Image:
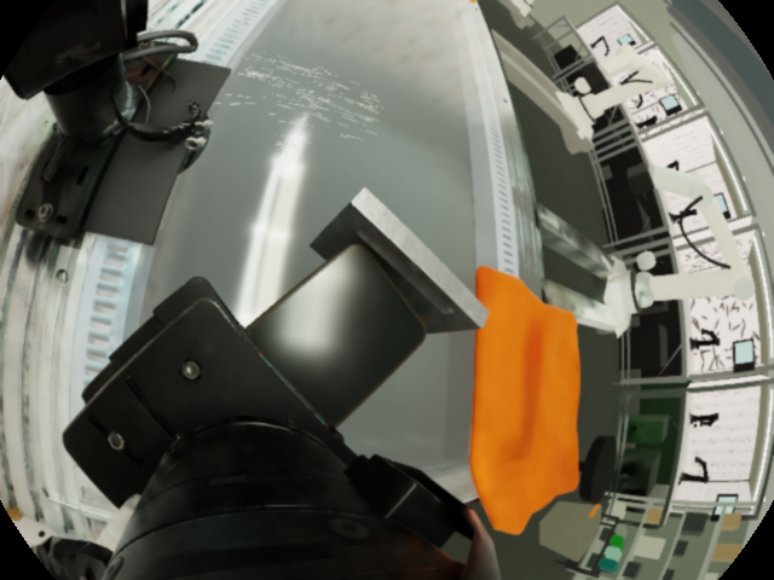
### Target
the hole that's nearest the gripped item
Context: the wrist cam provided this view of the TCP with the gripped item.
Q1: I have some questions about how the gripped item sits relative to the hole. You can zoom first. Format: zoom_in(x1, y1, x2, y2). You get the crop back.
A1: zoom_in(240, 140, 560, 460)
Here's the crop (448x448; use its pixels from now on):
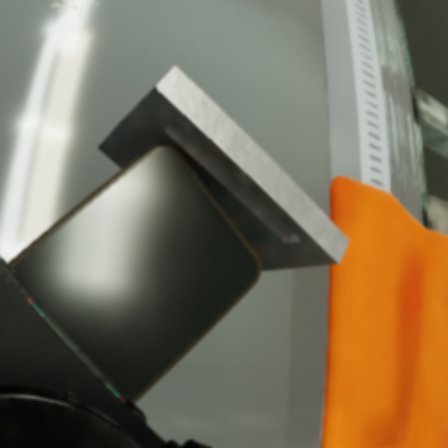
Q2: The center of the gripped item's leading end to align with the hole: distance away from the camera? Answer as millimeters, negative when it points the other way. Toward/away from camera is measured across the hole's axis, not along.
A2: -11
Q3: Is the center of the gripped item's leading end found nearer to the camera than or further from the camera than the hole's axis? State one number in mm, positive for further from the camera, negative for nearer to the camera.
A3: 11
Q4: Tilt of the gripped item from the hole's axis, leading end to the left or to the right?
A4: Right
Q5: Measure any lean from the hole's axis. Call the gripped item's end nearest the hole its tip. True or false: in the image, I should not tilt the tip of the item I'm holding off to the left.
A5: False
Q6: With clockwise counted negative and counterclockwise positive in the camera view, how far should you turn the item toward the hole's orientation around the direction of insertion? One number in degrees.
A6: -2°
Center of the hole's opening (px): [235, 186]
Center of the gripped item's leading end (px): [216, 206]
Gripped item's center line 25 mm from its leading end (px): [176, 242]
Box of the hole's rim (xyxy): [162, 119, 302, 243]
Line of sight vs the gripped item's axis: 67 deg
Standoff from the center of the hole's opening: 7 mm
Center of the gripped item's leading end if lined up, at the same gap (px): [227, 198]
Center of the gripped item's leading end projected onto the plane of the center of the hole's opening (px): [224, 194]
